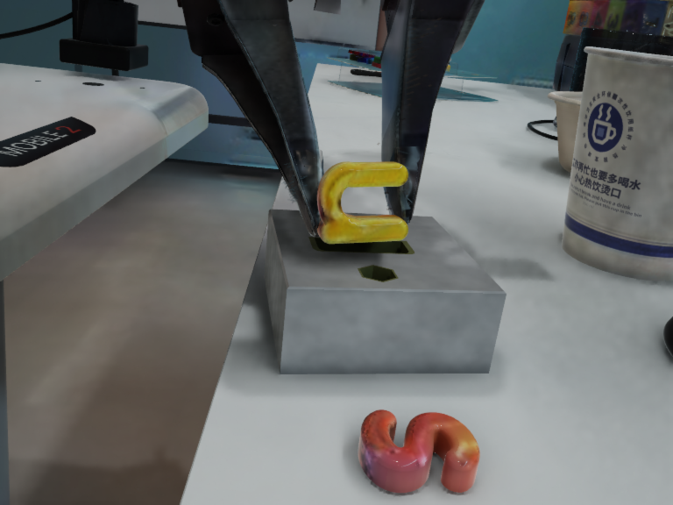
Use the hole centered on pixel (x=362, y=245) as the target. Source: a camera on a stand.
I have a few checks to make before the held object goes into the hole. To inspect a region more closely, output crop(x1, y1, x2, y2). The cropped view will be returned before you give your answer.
crop(240, 110, 470, 340)
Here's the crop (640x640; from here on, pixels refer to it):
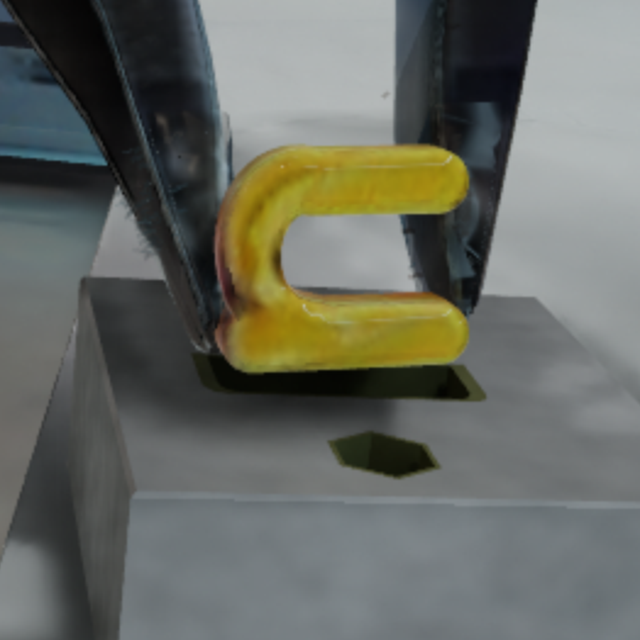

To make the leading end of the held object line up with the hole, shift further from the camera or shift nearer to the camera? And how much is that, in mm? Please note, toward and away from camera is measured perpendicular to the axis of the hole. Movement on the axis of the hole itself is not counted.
further, 14.7 mm

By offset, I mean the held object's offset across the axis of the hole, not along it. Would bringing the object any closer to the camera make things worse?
Yes

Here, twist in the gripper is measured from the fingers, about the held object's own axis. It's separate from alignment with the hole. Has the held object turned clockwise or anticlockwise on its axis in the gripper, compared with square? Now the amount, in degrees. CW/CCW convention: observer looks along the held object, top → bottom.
0°

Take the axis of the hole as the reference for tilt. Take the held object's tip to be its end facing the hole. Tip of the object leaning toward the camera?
Yes

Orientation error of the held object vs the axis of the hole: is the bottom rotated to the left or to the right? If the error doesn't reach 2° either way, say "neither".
right
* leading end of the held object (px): (341, 365)
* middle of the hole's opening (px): (339, 377)
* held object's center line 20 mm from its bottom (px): (342, 160)
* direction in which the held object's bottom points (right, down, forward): [0.01, 0.97, 0.23]
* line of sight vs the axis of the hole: 70°
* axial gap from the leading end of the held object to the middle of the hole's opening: 6.7 mm
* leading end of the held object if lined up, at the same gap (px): (347, 318)
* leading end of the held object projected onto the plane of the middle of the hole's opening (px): (333, 428)
